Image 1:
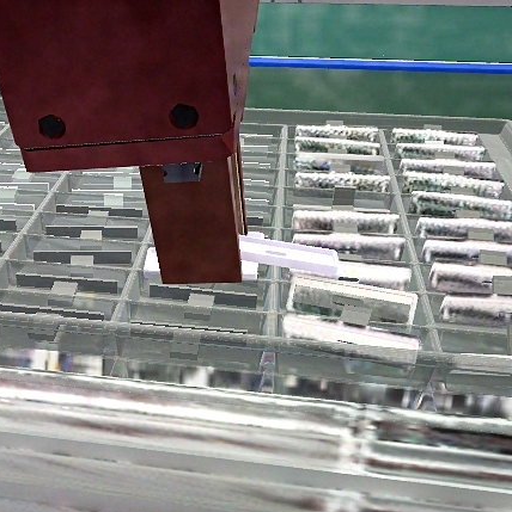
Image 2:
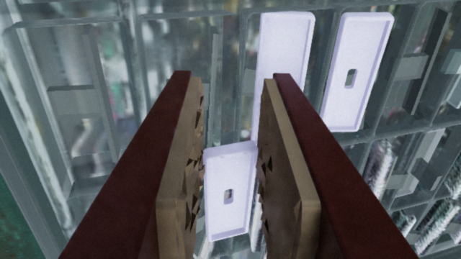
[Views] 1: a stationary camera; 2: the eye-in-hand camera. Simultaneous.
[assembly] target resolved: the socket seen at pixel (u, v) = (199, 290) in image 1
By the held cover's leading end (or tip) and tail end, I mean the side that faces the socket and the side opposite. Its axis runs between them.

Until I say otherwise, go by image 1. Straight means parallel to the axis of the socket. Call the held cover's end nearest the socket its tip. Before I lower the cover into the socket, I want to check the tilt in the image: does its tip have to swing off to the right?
Yes

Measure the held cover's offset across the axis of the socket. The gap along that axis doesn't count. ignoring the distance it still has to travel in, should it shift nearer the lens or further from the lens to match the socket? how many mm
nearer the lens, 5 mm

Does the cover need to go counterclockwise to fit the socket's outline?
No

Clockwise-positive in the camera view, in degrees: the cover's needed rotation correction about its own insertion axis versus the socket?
2°

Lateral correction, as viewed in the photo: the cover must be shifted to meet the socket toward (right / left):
Left

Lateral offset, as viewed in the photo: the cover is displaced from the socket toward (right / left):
Right

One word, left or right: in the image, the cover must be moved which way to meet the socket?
left
